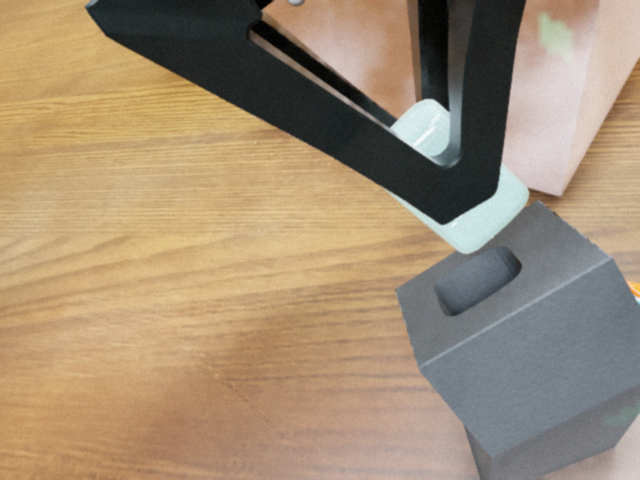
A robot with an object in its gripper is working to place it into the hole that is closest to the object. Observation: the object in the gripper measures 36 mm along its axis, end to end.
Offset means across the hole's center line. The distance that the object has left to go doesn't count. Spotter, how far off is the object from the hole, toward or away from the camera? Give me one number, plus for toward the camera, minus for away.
-2.4 mm
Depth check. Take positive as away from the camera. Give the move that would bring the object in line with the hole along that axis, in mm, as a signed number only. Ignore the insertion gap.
-2.4
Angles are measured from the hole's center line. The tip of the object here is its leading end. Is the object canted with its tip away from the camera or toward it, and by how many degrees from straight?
Tip away from the camera, 12°
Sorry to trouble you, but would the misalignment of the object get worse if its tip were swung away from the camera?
Yes
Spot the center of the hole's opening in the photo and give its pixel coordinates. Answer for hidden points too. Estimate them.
[475, 279]
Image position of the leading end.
[491, 217]
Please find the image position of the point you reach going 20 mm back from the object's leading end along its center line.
[443, 173]
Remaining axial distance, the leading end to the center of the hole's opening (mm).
12.0 mm
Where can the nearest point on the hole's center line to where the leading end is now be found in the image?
[452, 246]
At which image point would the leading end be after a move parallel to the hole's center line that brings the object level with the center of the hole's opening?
[512, 251]
